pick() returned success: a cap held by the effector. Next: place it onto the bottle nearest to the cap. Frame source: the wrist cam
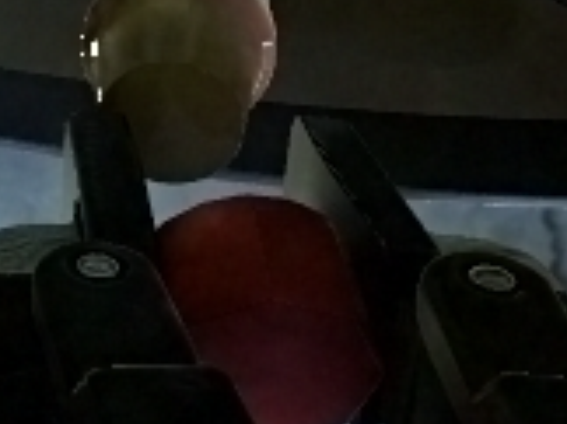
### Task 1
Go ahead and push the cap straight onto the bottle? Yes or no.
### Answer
No. Tilt the cap's back end 10.1° to the left and 8.2° toward the viewer, pivoting on its leading end. Move the cap 9.0 mm to the left and 4.0 mm toward the viewer. Then push it straight on.
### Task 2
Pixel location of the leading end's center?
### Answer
(240, 273)
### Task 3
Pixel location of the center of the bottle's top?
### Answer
(169, 124)
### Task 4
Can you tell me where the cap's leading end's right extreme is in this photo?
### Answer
(350, 269)
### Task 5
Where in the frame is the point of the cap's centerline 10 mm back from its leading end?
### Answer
(256, 344)
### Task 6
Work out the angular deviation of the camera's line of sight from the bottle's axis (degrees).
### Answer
32.5°
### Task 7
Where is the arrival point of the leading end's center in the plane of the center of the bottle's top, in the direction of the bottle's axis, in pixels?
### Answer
(242, 157)
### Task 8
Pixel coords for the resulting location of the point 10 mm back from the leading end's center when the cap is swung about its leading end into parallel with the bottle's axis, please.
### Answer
(239, 334)
